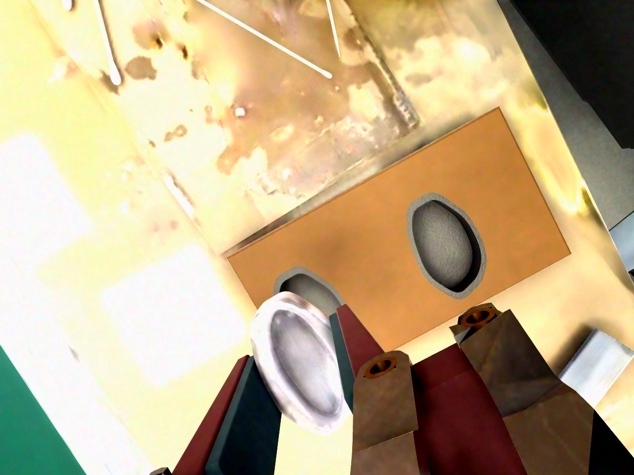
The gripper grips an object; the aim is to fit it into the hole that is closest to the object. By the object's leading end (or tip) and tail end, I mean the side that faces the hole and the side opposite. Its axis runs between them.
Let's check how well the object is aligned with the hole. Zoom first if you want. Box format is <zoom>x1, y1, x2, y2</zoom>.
<zoom>120, 175, 420, 475</zoom>
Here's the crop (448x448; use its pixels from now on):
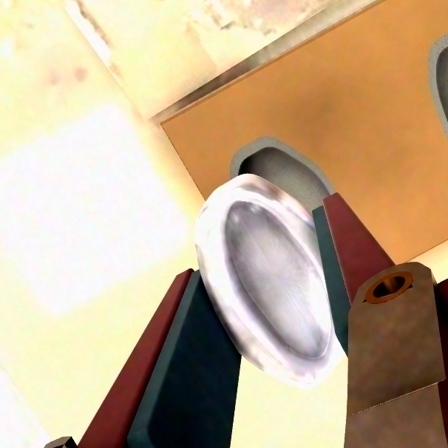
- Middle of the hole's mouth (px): (291, 214)
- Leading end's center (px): (277, 264)
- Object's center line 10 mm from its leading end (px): (277, 280)
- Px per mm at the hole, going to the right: 2.9
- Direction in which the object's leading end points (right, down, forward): [-0.02, -0.06, 1.00]
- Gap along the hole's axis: 59 mm
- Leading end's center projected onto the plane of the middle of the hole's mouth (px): (279, 198)
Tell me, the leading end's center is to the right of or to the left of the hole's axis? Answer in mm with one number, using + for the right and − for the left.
-4
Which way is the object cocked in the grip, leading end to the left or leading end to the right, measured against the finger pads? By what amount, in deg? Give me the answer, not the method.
0°
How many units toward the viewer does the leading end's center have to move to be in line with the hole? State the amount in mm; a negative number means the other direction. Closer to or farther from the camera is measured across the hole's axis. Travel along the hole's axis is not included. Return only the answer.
-6
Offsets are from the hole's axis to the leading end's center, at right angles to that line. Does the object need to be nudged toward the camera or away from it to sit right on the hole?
Away from it
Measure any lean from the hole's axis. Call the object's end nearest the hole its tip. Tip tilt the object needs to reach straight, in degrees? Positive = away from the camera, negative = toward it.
-2°
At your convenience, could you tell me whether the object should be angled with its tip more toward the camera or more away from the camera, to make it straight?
Toward
